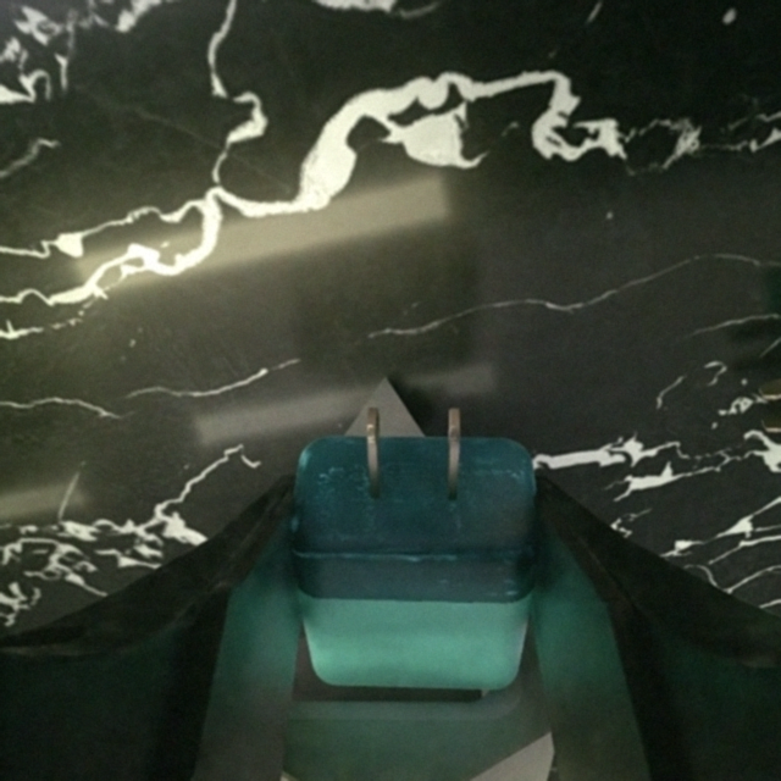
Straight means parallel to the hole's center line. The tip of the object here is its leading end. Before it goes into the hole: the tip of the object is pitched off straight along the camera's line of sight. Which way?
Away from the lens

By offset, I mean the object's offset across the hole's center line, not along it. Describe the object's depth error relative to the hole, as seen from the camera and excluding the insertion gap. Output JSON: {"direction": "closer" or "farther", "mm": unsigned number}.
{"direction": "closer", "mm": 1.5}

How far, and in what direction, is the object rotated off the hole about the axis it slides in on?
2 degrees clockwise

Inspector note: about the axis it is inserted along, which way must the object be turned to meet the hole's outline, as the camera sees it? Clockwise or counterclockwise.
counterclockwise

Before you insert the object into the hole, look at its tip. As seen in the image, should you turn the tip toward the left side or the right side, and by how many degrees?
The left side, 2 degrees

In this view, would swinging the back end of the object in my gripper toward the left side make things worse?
Yes

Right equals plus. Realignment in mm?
-7.2 mm
